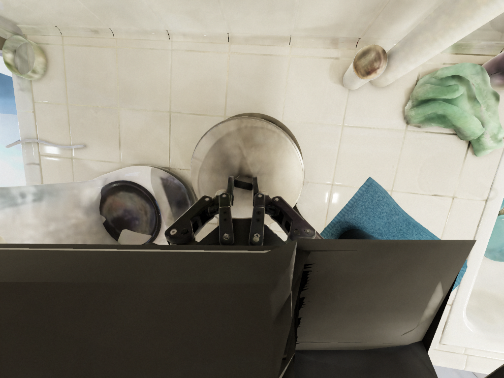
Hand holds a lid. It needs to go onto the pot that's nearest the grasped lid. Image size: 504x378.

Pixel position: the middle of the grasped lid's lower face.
(246, 178)

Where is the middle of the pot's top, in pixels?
(249, 168)

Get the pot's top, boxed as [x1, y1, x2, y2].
[199, 112, 303, 219]

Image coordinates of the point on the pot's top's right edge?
(303, 168)

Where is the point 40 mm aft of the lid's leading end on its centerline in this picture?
(243, 185)

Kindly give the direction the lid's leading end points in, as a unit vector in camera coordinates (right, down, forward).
[0.07, -0.32, 0.95]

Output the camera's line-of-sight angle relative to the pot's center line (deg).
6°

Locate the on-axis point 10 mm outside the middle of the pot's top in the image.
(249, 168)

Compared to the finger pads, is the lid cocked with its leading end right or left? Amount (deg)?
Right, 7°

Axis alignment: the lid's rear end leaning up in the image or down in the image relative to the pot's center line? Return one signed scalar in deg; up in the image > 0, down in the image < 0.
-10

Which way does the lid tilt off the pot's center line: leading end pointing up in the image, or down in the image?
Up

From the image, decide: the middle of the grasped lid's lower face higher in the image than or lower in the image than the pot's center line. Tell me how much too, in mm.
Lower, 14.5 mm

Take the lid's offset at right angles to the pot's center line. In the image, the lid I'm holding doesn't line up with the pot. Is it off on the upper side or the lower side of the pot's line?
lower
